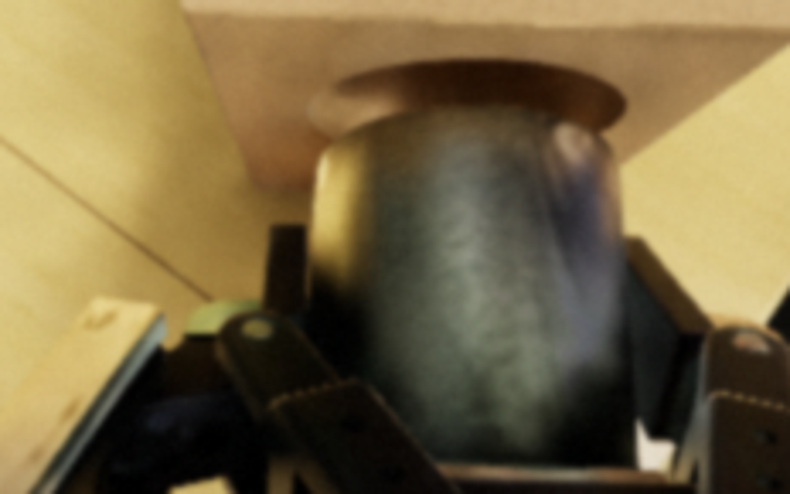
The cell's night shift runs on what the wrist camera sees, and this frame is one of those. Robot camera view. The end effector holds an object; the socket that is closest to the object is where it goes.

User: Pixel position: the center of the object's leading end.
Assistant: (465, 162)
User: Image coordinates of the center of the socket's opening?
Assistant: (462, 117)
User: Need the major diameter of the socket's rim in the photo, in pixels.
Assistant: 318 px
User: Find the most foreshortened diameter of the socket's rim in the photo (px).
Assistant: 99 px
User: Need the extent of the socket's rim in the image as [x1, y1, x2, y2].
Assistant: [307, 59, 625, 157]
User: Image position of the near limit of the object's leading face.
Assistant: (466, 98)
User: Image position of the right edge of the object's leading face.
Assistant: (616, 161)
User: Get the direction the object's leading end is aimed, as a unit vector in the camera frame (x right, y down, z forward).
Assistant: [0.05, -0.97, 0.24]
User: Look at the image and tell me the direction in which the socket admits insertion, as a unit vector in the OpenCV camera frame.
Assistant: [0.03, -0.99, 0.12]
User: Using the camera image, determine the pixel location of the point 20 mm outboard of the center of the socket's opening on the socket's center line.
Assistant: (461, 220)
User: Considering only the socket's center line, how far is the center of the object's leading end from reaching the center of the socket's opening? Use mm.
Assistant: 8.1 mm
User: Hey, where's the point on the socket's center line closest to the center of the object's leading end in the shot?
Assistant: (462, 158)
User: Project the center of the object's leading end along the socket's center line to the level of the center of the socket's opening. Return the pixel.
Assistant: (465, 121)
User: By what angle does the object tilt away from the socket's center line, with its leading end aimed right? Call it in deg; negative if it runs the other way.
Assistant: 0
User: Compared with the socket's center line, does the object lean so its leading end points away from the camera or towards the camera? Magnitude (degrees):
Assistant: Away, 7 degrees
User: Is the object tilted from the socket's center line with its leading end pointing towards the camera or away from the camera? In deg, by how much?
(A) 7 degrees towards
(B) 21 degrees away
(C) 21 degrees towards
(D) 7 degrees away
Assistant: D
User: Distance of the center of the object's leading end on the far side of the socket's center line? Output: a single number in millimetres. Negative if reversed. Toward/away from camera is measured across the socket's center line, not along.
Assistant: 3.1
